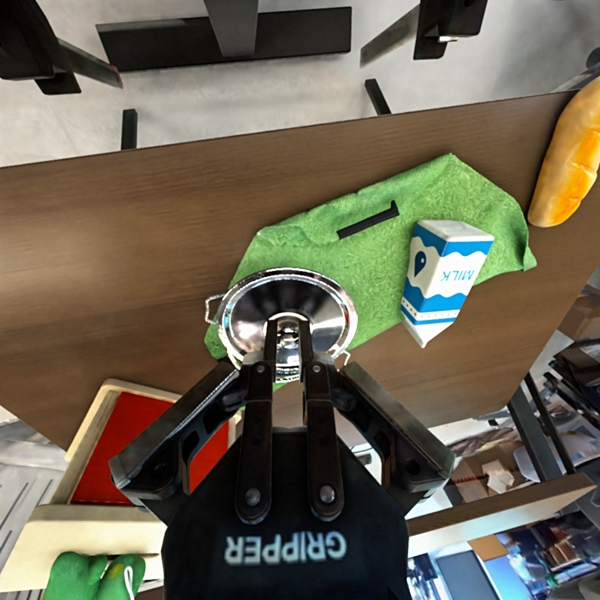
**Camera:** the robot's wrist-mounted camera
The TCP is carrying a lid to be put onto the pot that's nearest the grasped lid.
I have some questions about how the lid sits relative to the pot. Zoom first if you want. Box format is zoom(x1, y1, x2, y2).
zoom(130, 110, 430, 410)
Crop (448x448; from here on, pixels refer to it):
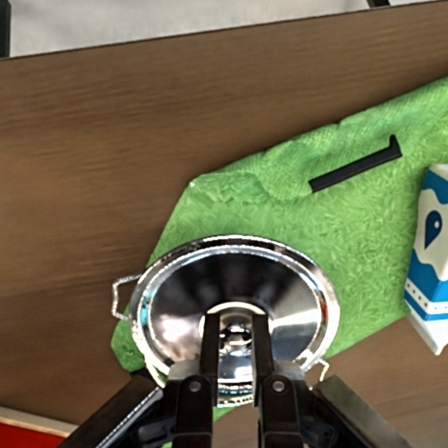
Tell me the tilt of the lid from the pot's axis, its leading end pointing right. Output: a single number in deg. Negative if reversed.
8
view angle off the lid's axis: 43 degrees
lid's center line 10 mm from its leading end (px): (235, 338)
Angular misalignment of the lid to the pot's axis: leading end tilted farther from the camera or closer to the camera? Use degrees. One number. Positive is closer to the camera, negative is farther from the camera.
1
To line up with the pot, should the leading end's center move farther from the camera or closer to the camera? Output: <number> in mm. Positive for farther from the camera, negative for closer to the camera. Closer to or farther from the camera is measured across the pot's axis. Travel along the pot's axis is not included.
29.9
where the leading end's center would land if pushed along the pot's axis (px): (232, 307)
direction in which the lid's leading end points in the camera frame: [-0.04, -0.60, 0.80]
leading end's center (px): (235, 323)
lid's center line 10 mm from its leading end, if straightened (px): (238, 337)
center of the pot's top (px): (234, 349)
